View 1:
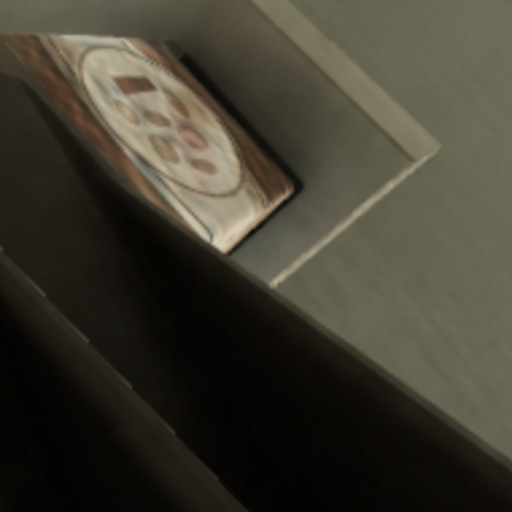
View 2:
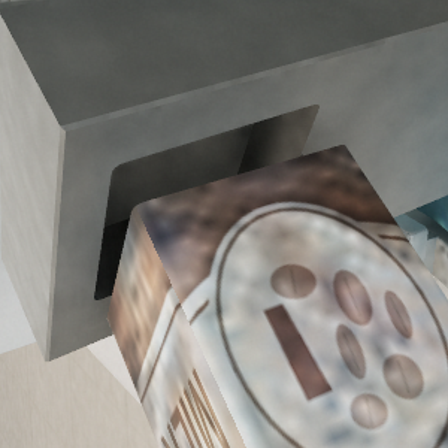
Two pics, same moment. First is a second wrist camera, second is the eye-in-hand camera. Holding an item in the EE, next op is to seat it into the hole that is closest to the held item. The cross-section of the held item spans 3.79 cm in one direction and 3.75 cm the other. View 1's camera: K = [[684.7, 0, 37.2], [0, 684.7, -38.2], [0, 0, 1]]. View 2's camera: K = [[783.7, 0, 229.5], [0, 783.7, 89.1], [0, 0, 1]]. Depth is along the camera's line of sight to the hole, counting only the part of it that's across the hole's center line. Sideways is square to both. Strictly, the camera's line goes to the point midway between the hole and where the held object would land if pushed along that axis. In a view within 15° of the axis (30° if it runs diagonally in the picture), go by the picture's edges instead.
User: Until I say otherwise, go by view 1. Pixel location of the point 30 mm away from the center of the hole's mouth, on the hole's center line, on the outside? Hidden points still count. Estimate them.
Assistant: [88, 192]
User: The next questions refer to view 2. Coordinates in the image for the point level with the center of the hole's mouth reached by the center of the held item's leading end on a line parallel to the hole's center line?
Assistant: [203, 206]
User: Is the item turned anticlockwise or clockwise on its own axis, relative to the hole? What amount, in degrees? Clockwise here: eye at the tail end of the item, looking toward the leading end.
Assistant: 1 degree anticlockwise
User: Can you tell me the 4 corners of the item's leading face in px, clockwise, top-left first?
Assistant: [133, 205], [348, 142], [285, 257], [106, 321]
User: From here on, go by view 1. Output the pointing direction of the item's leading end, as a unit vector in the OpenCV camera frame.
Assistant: [0.56, 0.11, 0.82]
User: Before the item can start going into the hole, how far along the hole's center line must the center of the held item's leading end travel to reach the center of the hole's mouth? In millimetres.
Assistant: 6.5 mm
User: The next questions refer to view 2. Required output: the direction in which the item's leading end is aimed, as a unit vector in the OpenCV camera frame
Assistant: [-0.43, -0.73, 0.52]
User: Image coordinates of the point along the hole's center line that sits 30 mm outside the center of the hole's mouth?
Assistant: [297, 354]
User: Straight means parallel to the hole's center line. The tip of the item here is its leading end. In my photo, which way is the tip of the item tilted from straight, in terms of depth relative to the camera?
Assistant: Toward the camera
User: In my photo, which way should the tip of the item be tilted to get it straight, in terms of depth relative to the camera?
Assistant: Away from the camera
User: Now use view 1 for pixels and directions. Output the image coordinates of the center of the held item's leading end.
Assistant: [157, 171]
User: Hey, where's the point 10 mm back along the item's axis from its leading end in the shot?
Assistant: [134, 179]
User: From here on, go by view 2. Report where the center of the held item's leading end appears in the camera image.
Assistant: [222, 235]
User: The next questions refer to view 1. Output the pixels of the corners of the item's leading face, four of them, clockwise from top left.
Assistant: [156, 36], [297, 187], [158, 314], [44, 159]
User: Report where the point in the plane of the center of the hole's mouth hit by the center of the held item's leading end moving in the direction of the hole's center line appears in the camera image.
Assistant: [172, 167]
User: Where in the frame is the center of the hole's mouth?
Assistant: [171, 168]
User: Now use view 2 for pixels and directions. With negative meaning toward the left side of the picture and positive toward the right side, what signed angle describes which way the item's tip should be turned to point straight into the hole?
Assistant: -4°
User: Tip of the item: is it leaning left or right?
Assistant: Right.
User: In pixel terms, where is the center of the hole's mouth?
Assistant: [204, 205]
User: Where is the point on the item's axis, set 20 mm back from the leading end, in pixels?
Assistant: [277, 342]
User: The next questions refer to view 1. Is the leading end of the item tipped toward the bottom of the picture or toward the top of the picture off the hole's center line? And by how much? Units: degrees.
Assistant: 1 degree up
